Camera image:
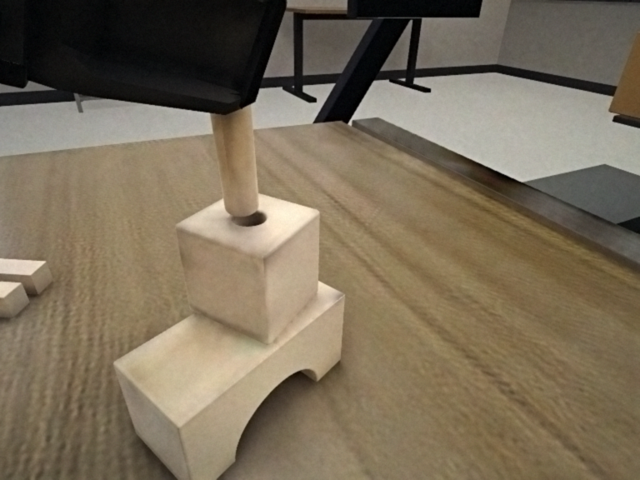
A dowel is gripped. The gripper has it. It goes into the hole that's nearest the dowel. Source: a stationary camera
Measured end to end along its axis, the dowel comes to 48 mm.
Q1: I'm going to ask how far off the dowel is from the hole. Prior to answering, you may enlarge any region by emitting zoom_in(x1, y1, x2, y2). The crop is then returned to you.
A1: zoom_in(150, 50, 340, 240)
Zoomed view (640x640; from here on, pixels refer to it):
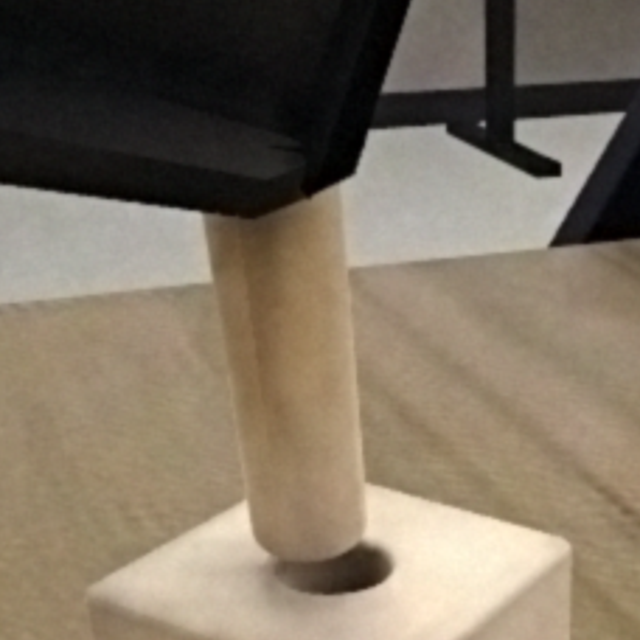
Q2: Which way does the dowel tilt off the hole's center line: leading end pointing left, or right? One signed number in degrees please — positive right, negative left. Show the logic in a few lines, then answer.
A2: Leading end at (310, 527)
20 mm back along its center line: (284, 312)
If it were straight, that would be at (290, 284)
The difference has a component of 7.1 px left
At about 14.02 px/mm, that's 7.1 / 14.02 = 0.5 mm
Its rear end leans asin(0.5 / 20) = 1° that way, so its leading end points right
Final answer: 1
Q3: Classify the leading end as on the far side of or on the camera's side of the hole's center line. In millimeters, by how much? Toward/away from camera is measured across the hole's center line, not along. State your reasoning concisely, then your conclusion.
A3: Leading end at (310, 527), hole at (335, 564)
Gap along the axis ≈ 3.2 mm
Pushed straight in, it lands at (313, 562)
Its miss has a component of 2.6 px away from the camera
Scale that way ≈ 5.6 px/mm
Offset = 2.6 / 5.6 = 0.5 mm
Final answer: far side, 0.5 mm
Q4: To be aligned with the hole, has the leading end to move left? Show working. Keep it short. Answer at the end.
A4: Leading end at (310, 527), hole at (335, 564)
Gap along the axis ≈ 3.2 mm
Pushed straight in, it lands at (313, 562)
Its miss has a component of 21.9 px left
Scale that way ≈ 12.3 px/mm
Offset = 21.9 / 12.3 = 1.8 mm
Final answer: no
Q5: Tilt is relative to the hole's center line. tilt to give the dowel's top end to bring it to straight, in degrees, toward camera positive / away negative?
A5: -14°
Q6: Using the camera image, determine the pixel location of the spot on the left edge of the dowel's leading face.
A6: (252, 532)
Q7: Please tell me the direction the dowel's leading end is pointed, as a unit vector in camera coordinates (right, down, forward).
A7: [-0.04, 0.71, 0.70]
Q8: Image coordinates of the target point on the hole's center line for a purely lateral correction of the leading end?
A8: (332, 529)
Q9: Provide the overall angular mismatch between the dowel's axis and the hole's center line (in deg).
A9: 14°
